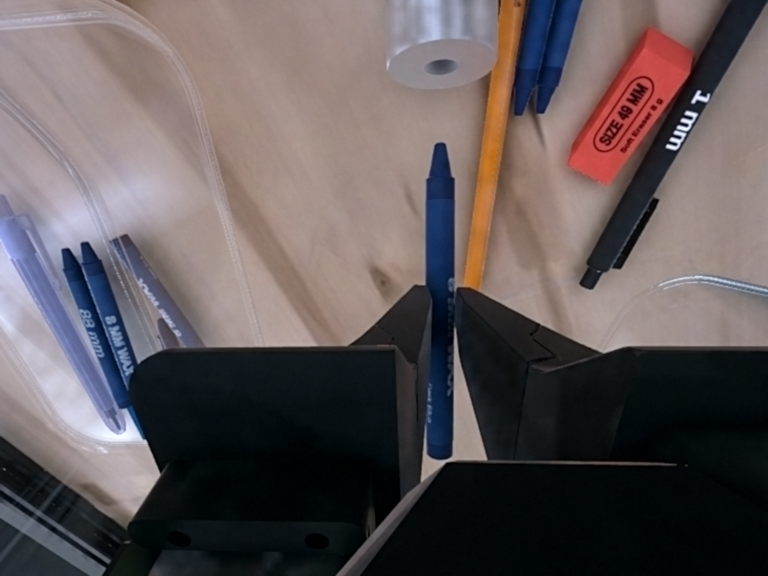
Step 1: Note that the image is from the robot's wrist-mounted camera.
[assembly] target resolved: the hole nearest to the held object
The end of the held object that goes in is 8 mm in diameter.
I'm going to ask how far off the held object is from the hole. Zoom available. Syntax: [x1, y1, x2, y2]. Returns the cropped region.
[270, 50, 570, 350]
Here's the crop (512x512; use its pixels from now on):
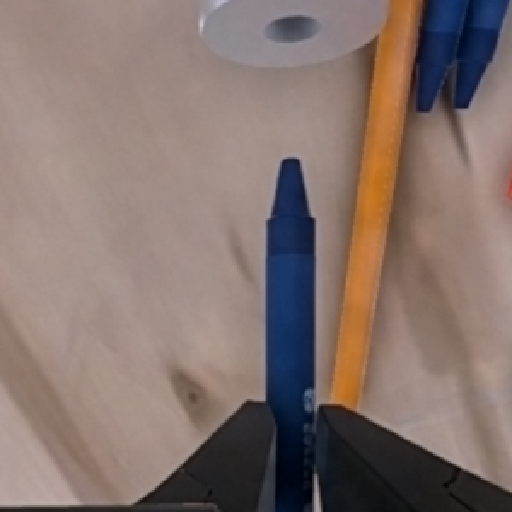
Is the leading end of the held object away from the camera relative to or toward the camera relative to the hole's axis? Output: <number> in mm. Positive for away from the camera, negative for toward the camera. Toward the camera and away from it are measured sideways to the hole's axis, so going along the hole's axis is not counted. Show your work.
Leading end at (290, 159), hole at (292, 29)
Gap along the axis ≈ 19.8 mm
Pushed straight in, it lands at (289, 25)
Its miss has a component of 4.8 px toward the camera
Scale that way ≈ 2.99 px/mm
Offset = 4.8 / 2.99 = 1.6 mm
Final answer: -1.6
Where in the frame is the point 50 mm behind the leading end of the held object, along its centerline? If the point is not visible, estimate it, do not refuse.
(289, 472)
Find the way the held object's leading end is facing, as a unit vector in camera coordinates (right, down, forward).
[-0.02, -0.99, -0.13]
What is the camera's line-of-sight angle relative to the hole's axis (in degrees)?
67°
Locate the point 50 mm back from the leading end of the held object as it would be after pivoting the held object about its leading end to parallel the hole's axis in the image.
(292, 473)
